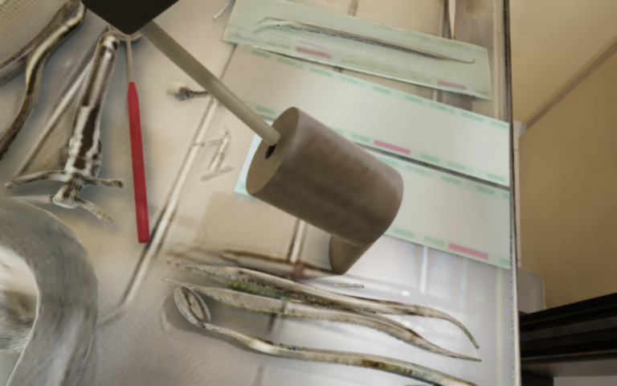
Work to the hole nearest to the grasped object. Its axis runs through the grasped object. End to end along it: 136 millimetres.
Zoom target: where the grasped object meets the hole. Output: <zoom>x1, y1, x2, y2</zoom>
<zoom>190, 70, 310, 190</zoom>
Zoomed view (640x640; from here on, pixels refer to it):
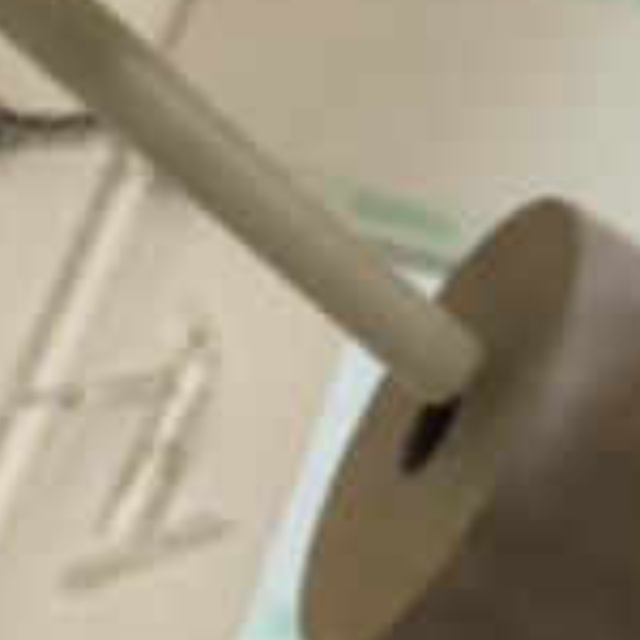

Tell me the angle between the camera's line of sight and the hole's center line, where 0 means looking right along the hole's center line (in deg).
73 degrees

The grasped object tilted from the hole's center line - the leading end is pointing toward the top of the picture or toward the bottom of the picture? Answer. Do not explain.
down

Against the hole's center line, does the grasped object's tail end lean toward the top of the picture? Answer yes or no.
yes

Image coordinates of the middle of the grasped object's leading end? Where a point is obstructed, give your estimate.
[458, 376]

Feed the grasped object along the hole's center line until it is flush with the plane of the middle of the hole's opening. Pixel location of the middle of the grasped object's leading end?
[485, 392]

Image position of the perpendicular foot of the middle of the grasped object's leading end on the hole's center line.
[404, 412]

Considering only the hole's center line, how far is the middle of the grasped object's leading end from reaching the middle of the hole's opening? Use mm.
2.1 mm

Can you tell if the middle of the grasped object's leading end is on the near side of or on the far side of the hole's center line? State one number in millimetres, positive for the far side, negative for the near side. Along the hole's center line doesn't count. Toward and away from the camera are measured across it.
-7.2

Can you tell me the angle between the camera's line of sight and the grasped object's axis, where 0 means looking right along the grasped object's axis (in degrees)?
72 degrees

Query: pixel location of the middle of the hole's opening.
[430, 427]

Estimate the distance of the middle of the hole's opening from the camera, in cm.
14.5 cm

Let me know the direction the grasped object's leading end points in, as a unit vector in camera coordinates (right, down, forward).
[0.69, 0.58, 0.44]

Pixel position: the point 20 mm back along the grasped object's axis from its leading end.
[221, 167]
